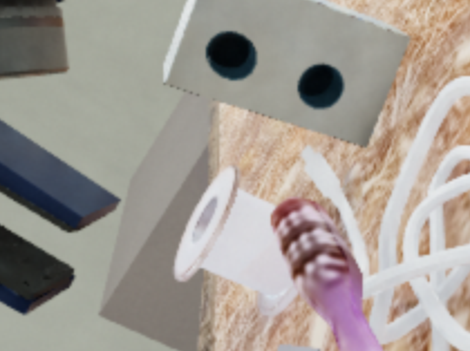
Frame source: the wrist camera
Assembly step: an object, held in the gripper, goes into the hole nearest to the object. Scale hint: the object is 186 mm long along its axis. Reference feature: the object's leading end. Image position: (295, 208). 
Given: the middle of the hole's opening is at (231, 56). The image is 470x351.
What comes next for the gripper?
Swing the object's tail end 5 degrees left and 13 degrees up in the image, pivoting on its leading end. Move the object 3.7 mm up in the image. Then slide it straight in.

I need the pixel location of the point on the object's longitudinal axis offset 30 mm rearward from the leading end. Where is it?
(333, 293)

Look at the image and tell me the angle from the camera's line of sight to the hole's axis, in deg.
12 degrees

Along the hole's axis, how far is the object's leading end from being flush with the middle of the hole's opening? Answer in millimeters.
Unclear when looking along the axis: probably 148 to 183 mm. A look from the side would settle it.

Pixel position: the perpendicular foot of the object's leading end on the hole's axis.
(290, 194)

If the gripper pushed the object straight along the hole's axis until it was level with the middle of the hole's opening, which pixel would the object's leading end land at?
(234, 65)
